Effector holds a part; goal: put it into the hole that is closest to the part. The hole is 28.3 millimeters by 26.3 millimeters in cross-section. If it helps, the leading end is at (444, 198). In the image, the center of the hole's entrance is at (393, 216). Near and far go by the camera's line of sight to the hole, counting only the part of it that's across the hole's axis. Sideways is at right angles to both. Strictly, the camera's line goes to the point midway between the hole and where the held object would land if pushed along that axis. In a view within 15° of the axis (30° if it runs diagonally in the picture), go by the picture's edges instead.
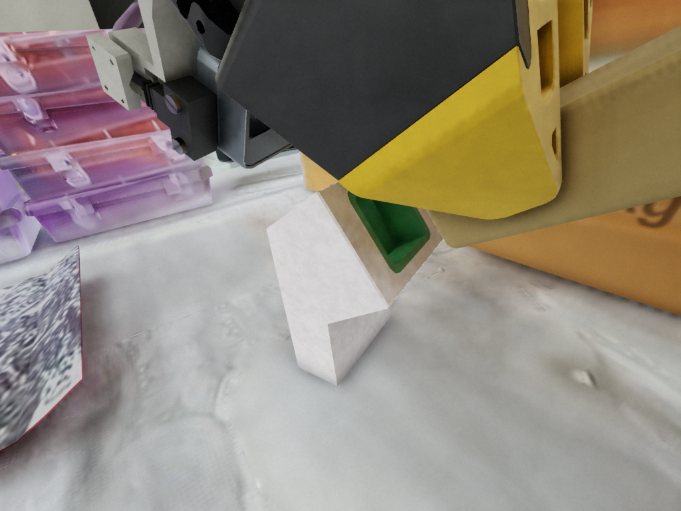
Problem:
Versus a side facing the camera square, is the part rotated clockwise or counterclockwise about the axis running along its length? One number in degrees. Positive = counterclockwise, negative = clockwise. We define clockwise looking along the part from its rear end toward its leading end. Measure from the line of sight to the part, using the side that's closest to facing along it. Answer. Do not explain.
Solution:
+17.9
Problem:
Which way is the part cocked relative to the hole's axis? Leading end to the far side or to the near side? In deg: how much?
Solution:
Far side, 6.4°
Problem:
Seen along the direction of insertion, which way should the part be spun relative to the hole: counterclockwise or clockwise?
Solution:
It should be spun clockwise.
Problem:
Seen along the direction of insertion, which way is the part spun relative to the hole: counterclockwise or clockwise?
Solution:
It's spun counterclockwise.
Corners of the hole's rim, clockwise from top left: (352, 195), (392, 172), (427, 232), (395, 267)
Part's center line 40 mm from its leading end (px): (608, 136)
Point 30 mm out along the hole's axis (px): (476, 173)
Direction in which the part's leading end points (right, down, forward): [-0.61, 0.19, 0.77]
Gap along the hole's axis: 19 mm
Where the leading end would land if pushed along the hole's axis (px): (397, 221)
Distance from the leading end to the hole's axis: 2 mm
